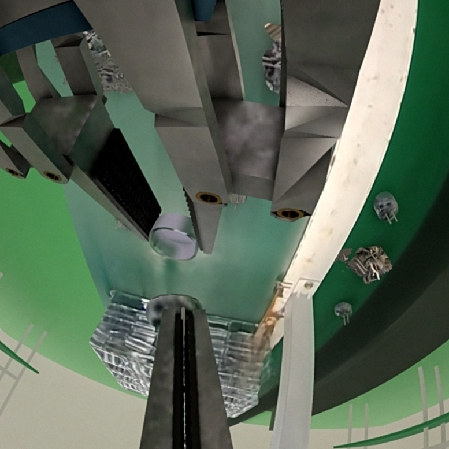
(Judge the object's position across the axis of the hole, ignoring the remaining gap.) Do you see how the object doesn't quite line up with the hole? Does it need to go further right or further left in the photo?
It needs to go further left.

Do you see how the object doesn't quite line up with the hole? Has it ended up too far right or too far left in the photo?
It's ended up too far right.

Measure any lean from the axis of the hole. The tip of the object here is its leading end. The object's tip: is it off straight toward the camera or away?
Away, by 22.7°.

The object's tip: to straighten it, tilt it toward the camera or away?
Toward, by 22.7°.

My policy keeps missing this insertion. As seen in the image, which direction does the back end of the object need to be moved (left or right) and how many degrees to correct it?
Left, 10.0 degrees

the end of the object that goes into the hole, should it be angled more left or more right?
right
